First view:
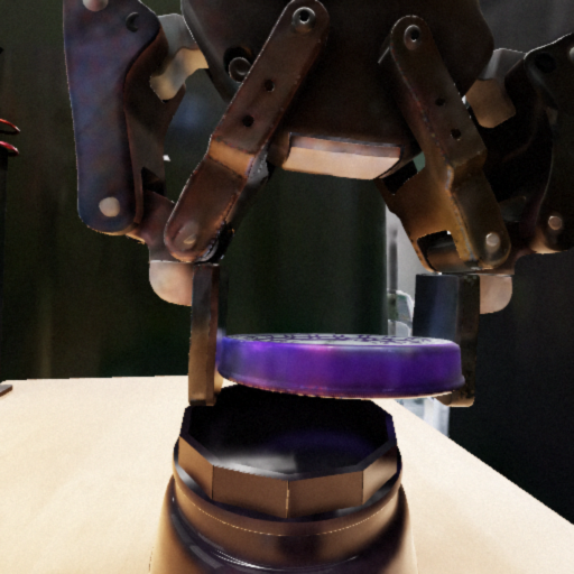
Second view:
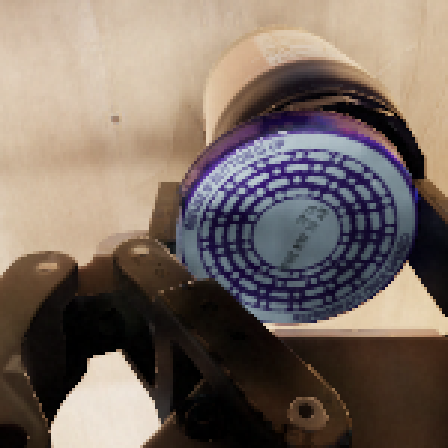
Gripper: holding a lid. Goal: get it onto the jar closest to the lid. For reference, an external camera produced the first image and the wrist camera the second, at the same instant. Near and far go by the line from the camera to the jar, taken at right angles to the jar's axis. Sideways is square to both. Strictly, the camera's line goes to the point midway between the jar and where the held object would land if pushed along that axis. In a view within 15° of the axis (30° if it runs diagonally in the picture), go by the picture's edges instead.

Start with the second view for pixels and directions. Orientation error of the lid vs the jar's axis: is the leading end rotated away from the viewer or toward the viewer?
Toward
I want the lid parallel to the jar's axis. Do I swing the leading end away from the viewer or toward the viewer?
Away
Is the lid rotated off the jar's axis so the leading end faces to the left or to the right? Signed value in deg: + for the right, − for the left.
+3
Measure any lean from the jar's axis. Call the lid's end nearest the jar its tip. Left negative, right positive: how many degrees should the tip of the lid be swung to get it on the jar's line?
-3°
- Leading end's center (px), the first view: (332, 370)
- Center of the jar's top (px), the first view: (288, 411)
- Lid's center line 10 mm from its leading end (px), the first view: (333, 336)
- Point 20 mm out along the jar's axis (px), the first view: (290, 342)
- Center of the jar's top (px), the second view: (329, 197)
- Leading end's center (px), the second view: (292, 218)
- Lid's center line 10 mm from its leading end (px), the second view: (297, 239)
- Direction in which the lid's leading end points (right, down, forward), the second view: [0.00, -0.52, 0.85]
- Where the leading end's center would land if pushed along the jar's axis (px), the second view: (285, 200)
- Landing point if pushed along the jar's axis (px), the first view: (331, 409)
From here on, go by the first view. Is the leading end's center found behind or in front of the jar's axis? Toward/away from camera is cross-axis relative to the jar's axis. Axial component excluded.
Behind
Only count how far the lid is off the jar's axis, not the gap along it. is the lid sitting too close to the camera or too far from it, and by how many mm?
too far from the camera, 3.2 mm
